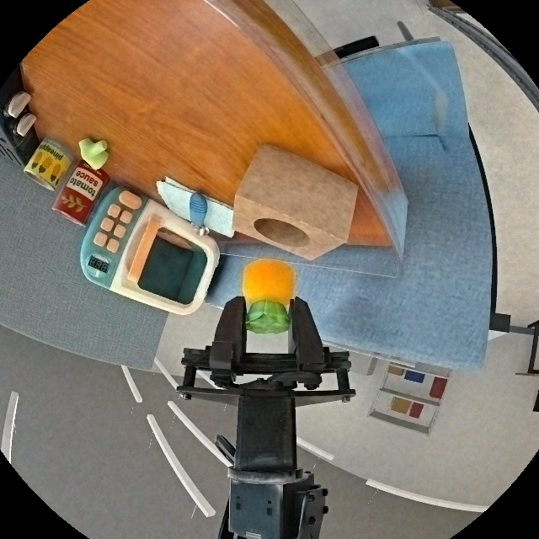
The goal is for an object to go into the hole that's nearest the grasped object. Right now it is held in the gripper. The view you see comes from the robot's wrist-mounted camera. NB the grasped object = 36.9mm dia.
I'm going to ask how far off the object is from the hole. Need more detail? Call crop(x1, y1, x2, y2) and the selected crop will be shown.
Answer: crop(180, 190, 380, 390)
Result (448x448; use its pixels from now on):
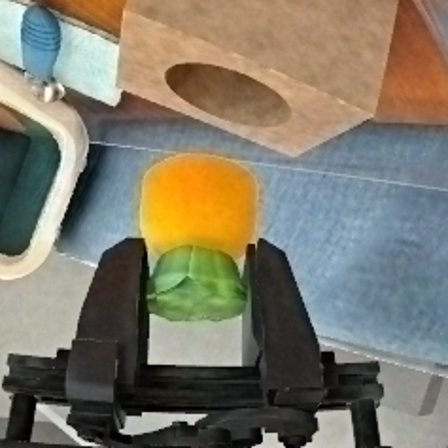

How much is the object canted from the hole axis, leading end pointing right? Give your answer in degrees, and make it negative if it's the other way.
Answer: -14

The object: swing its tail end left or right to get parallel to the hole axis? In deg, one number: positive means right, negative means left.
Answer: -14

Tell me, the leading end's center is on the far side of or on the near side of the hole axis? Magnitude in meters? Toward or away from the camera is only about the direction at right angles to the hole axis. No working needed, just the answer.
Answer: far side, 0.013 m

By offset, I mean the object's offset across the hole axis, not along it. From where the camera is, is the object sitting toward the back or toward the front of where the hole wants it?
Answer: back

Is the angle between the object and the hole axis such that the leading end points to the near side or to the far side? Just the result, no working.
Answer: far side

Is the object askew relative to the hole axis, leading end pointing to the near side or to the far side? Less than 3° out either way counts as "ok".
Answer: far side

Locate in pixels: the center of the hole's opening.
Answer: [227, 97]

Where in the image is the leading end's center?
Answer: [200, 182]

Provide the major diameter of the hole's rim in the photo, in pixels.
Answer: 134 px

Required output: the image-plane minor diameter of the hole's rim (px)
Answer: 49 px

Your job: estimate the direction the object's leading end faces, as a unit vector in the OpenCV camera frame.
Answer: [0.05, -0.87, 0.50]

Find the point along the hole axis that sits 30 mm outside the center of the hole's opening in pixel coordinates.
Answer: [196, 186]

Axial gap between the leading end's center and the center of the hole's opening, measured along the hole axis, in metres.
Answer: 0.026 m

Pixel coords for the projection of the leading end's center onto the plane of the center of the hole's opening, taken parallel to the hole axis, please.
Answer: [225, 111]
